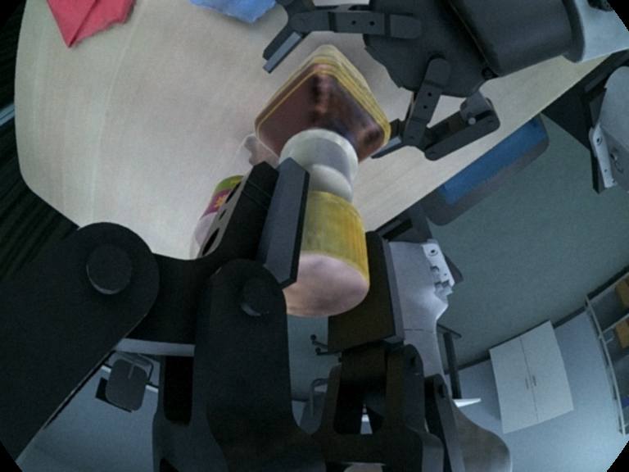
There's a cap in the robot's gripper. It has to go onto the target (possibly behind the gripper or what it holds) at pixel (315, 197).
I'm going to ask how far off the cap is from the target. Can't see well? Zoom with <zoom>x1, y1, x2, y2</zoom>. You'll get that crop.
<zoom>180, 130, 410, 360</zoom>
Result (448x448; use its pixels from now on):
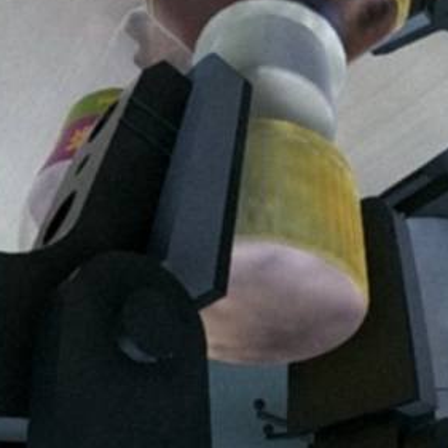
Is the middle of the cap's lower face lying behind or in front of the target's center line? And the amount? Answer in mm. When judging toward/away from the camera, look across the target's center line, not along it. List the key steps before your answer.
Leading end at (258, 198), target at (263, 131)
Gap along the axis ≈ 12.4 mm
Pushed straight on, it lands at (262, 148)
Its miss has a component of 17.5 px away from the viewer
Scale that way ≈ 4.4 px/mm
Offset = 17.5 / 4.4 = 4.0 mm
=> 4.0 mm behind
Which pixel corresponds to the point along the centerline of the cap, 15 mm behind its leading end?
(253, 273)
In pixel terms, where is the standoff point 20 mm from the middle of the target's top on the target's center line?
(255, 215)
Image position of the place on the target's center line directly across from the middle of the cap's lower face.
(259, 180)
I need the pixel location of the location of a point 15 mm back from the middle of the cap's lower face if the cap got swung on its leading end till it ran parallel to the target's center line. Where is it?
(251, 273)
